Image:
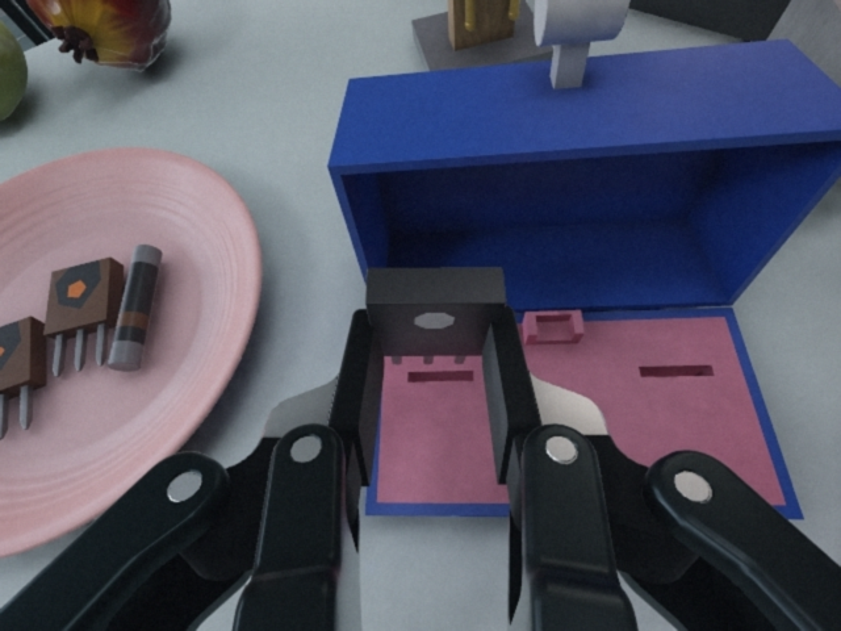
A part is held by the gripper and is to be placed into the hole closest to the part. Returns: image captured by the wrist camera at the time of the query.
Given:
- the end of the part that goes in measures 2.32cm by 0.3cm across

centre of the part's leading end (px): [427, 363]
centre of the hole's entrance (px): [440, 376]
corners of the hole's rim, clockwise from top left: [407, 371], [473, 370], [474, 381], [407, 382]
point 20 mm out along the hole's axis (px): [436, 358]
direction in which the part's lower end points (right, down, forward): [-0.02, 0.41, 0.91]
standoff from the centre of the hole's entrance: 20.5 mm
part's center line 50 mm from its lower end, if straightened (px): [408, 291]
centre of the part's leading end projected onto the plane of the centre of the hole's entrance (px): [432, 380]

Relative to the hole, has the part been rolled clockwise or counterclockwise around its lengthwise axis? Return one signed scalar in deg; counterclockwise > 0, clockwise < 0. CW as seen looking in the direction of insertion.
1

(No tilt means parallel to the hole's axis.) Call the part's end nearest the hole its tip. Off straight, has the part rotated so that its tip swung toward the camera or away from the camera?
Away from the camera

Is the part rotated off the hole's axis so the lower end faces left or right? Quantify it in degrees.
left, 6°

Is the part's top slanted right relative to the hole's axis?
yes
